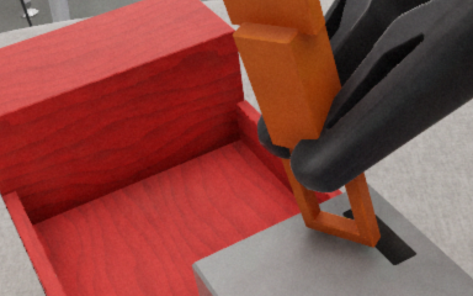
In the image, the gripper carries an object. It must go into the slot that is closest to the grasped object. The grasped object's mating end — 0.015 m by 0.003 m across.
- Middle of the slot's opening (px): [378, 233]
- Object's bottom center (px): [342, 232]
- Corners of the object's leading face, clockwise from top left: [312, 216], [381, 236], [374, 248], [305, 227]
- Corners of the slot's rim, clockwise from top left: [341, 213], [363, 202], [417, 254], [394, 266]
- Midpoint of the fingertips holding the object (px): [279, 135]
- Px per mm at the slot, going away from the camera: 3.7
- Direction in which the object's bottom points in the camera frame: [0.29, 0.65, 0.71]
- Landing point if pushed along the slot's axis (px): [342, 238]
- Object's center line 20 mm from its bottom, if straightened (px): [338, 147]
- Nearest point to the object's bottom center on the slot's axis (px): [378, 226]
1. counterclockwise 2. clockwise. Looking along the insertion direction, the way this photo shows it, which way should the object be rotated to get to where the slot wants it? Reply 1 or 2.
2
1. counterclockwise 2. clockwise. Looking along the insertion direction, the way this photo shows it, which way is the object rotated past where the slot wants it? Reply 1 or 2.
1
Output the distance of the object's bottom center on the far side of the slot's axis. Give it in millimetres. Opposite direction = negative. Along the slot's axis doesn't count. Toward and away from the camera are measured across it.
-1.2
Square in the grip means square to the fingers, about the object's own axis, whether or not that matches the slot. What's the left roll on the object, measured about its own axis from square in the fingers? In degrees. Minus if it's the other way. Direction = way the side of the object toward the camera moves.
-28
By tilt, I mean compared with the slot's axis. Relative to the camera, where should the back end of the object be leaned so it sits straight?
Away from the camera
